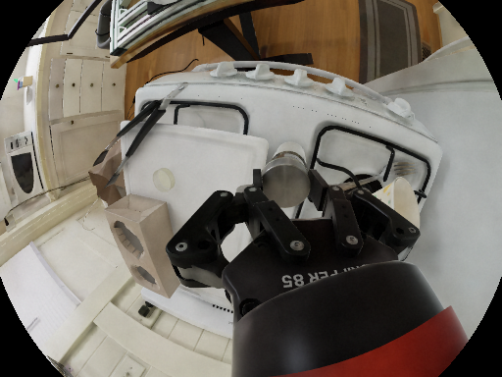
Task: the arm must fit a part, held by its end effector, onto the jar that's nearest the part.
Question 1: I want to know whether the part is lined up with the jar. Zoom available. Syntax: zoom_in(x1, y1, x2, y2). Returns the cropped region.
zoom_in(230, 130, 330, 230)
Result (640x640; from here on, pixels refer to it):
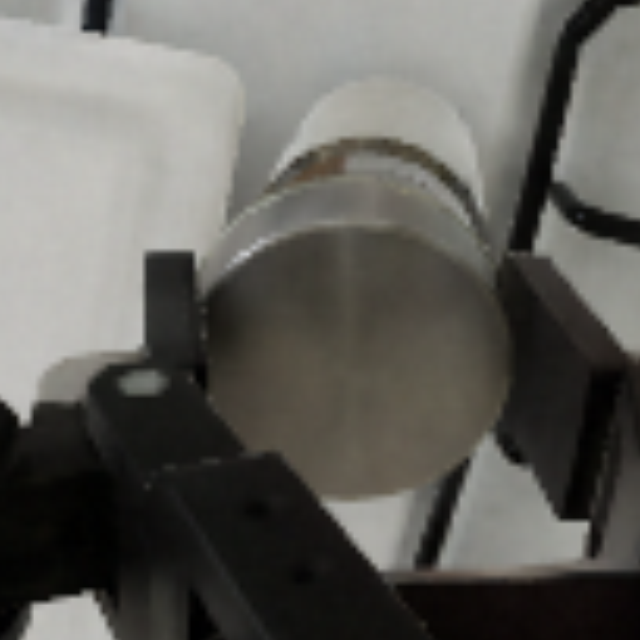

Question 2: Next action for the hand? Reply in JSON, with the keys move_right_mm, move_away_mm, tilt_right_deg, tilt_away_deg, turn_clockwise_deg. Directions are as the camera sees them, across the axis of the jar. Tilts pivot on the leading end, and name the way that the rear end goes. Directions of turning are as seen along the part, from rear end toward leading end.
{"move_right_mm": 1.2, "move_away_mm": 2.0, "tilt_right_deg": -7, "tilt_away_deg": -8, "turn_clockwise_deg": 0}

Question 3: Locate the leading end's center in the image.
(347, 322)

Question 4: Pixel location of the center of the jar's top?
(363, 283)

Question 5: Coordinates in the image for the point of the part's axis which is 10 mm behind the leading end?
(349, 358)

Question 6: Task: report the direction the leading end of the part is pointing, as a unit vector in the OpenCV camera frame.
[0.13, -0.53, 0.84]

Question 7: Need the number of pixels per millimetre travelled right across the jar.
6.1

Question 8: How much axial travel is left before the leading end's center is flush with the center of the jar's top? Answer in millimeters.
Can't tell exactly at this size: about 17 to 37 mm. A closer look would help.

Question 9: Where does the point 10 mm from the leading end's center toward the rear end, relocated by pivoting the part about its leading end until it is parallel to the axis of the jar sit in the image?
(342, 348)
